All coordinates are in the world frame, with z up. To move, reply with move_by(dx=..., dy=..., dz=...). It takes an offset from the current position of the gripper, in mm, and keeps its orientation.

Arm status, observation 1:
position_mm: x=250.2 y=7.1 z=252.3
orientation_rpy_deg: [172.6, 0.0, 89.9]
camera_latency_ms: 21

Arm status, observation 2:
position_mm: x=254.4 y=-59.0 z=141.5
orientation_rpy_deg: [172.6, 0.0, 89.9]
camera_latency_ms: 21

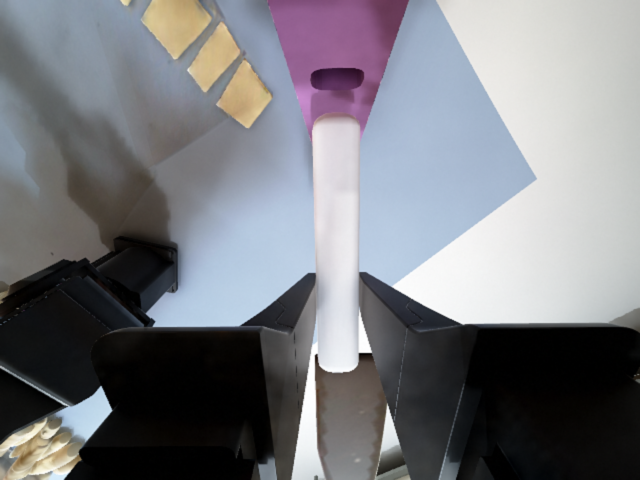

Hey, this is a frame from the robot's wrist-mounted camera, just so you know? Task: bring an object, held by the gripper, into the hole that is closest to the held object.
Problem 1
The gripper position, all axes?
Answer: x=254.4 y=-59.0 z=141.5
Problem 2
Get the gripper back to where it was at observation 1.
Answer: move_by(dx=-4.2, dy=66.1, dz=110.8)
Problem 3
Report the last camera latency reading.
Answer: 21 ms
